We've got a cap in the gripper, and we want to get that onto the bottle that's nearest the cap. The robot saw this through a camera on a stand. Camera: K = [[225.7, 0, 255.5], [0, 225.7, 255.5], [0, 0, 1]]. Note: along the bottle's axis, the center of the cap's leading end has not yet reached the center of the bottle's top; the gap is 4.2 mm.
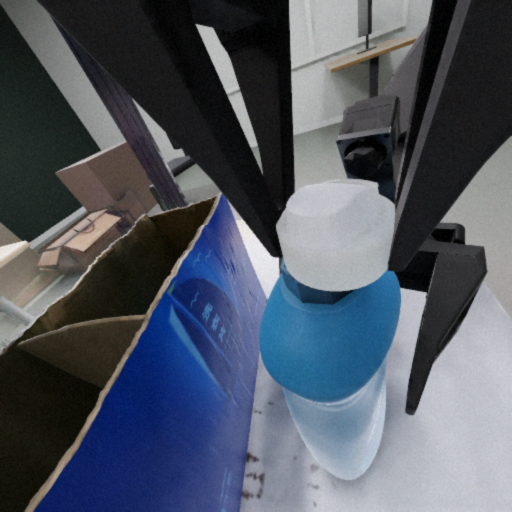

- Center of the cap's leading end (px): (333, 252)
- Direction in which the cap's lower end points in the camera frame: [0.24, 0.74, 0.63]
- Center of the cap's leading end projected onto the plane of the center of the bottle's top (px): (334, 262)
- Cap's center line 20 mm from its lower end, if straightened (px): (326, 196)
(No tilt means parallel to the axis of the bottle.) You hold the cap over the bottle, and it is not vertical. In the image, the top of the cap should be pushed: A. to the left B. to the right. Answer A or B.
A
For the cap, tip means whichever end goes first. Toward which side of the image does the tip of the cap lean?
Left
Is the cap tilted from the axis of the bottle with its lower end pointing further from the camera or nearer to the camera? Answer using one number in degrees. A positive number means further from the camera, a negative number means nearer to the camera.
1
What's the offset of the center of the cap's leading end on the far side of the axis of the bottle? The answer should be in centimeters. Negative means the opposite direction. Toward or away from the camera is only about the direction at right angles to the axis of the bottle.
-0.4
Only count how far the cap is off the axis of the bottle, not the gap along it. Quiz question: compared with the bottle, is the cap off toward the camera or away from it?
Toward it
